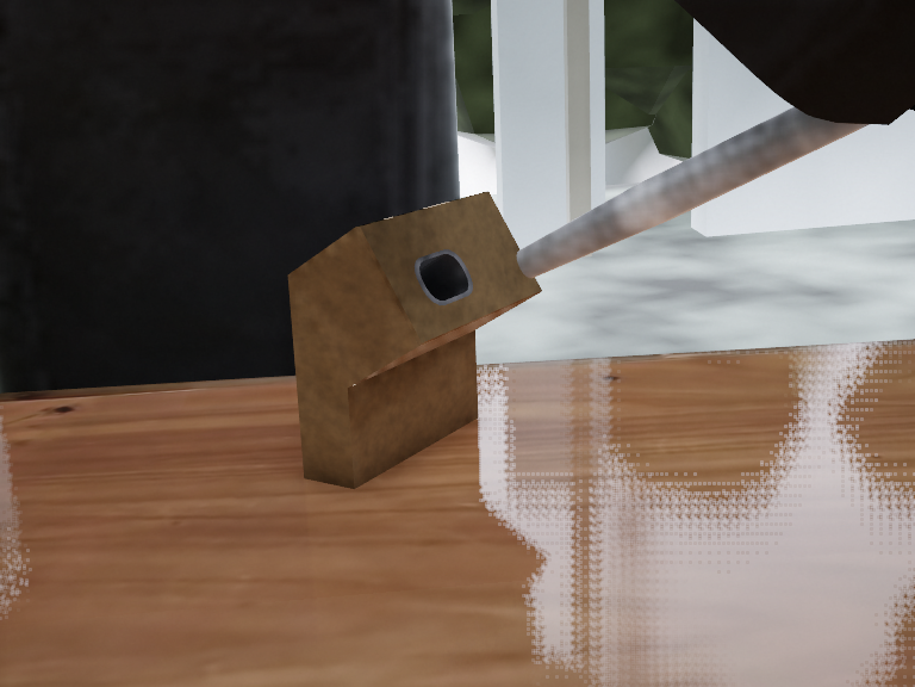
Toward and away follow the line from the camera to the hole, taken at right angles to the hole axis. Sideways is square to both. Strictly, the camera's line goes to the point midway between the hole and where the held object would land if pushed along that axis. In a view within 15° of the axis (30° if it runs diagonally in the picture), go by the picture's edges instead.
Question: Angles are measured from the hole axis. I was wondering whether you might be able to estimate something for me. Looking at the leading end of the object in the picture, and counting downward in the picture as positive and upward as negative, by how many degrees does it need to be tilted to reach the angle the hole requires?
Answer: +4°
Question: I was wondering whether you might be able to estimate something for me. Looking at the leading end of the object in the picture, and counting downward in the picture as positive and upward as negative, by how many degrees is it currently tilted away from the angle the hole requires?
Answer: -4°
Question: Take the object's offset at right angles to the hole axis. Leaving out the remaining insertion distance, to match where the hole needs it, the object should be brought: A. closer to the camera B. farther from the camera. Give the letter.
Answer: A
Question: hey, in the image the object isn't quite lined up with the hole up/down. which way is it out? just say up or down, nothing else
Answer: down
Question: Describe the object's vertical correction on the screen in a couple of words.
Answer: Move it up
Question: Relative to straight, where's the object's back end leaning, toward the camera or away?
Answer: It's leaning toward the camera.
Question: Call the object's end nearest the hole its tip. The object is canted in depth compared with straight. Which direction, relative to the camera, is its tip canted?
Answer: Away from the camera
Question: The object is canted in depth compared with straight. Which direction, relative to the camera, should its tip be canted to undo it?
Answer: Toward the camera
